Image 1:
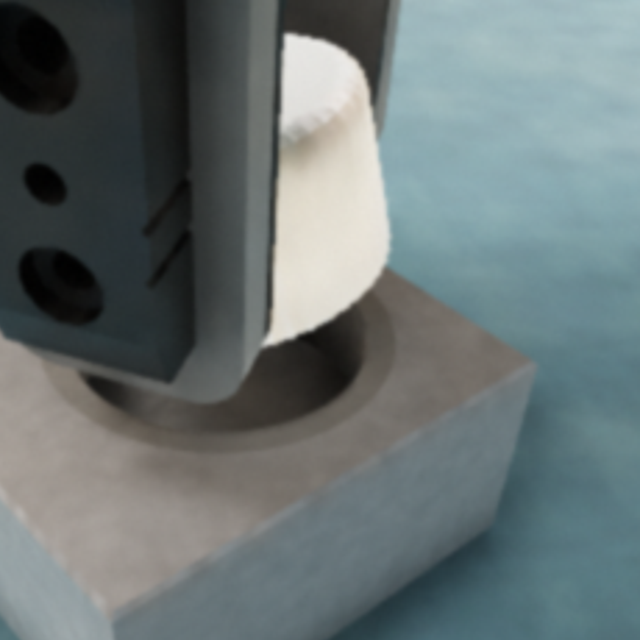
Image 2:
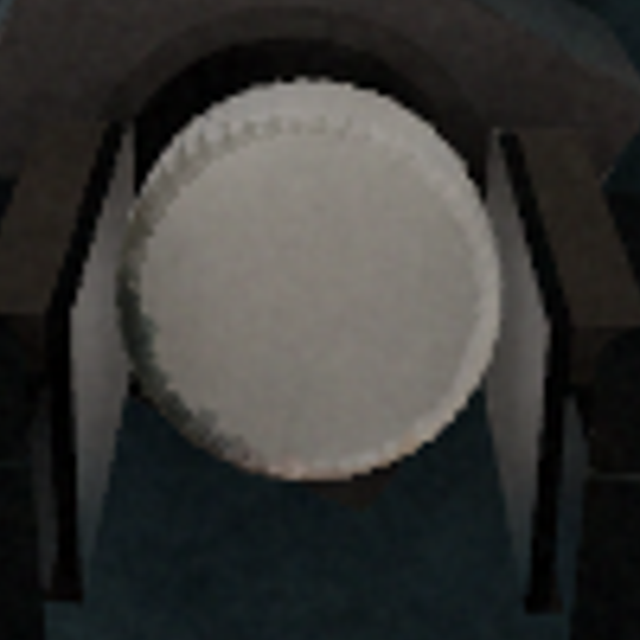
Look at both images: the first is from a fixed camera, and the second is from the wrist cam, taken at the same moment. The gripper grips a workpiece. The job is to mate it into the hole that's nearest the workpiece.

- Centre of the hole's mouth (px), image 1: [218, 330]
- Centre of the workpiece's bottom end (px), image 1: [238, 265]
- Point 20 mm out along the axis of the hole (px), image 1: [218, 147]
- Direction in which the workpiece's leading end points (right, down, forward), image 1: [0.19, 0.70, 0.68]
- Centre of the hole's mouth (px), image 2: [288, 206]
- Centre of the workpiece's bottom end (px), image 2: [308, 257]
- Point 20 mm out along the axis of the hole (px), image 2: [294, 307]
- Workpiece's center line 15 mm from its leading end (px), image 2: [308, 295]
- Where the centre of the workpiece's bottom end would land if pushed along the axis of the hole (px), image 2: [306, 222]
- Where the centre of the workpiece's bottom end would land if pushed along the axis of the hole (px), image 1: [238, 325]
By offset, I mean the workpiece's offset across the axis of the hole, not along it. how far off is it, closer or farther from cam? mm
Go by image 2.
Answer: farther, 2 mm
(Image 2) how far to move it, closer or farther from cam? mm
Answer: closer, 2 mm
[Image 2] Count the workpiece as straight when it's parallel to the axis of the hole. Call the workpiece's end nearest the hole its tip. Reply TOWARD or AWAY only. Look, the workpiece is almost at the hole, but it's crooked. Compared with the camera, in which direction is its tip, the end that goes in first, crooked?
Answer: AWAY
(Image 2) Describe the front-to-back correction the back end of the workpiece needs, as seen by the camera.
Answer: Leaning away from the camera
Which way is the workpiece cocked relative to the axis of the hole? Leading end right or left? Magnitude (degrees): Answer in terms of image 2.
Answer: Right, 1°
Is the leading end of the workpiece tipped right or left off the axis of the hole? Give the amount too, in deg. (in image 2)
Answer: Right, 1°
